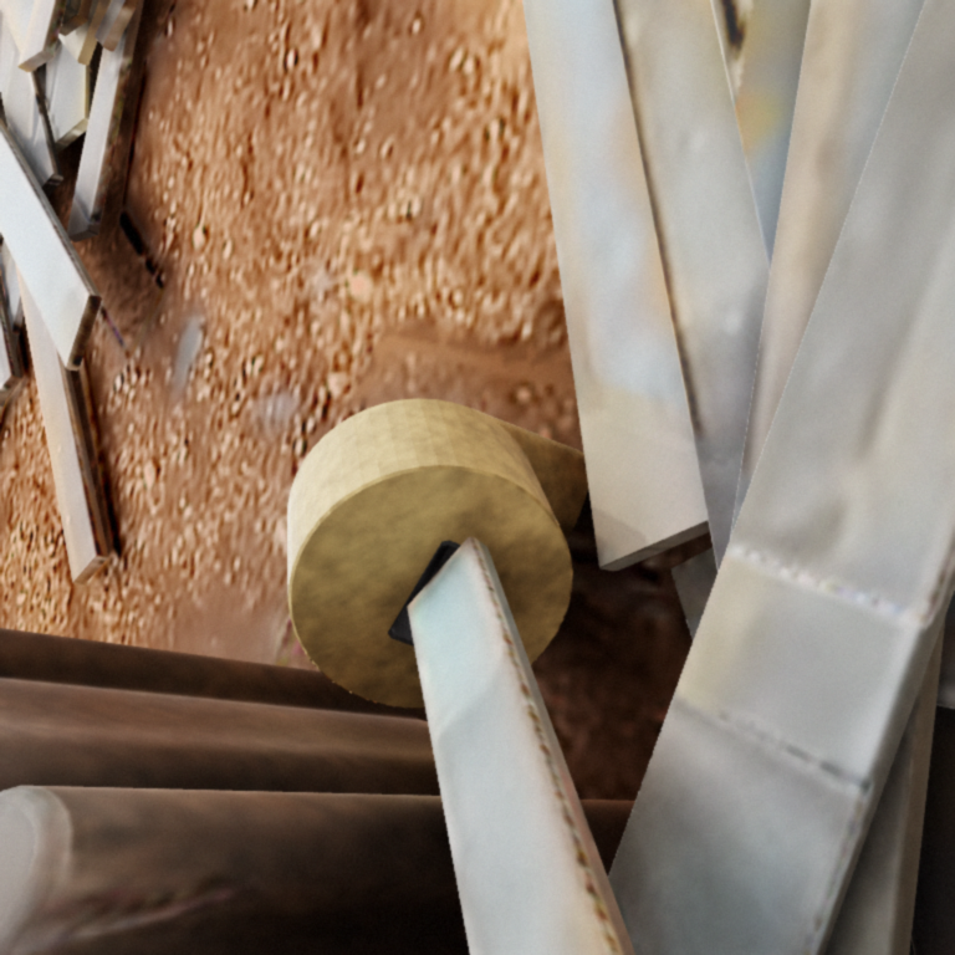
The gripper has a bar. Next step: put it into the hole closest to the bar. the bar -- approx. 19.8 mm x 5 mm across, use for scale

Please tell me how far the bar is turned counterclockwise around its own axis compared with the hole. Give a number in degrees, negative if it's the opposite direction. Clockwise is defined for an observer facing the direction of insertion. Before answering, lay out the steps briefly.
Across its leading end, its midline runs from (414, 615) to (480, 541)
Matched to the hole, that would run from (423, 620) to (471, 536)
So it's rolled about 12° clockwise
=> -12
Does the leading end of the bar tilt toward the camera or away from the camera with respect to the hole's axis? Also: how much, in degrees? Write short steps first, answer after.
If it were straight, the bar would be seen about 33° from end-on
It's seen about 28° from end-on
Its back end leans 33 - 28 = 5° toward the camera, so its leading end points away from the camera
=> away, 5°
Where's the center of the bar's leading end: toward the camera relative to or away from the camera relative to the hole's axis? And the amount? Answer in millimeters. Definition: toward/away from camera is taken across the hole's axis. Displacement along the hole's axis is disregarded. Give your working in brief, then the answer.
Leading end at (447, 579), hole at (433, 595)
Gap along the axis ≈ 4.3 mm
Pushed straight in, it lands at (444, 567)
Its miss has a component of 24.7 px toward the camera
Scale that way ≈ 4.26 px/mm
Offset = 24.7 / 4.26 = 5.8 mm
=> toward, 5.8 mm
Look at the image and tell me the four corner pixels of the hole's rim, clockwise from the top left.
(443, 542), (478, 557), (424, 645), (389, 632)
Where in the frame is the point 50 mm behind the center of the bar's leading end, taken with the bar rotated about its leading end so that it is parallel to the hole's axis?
(492, 753)
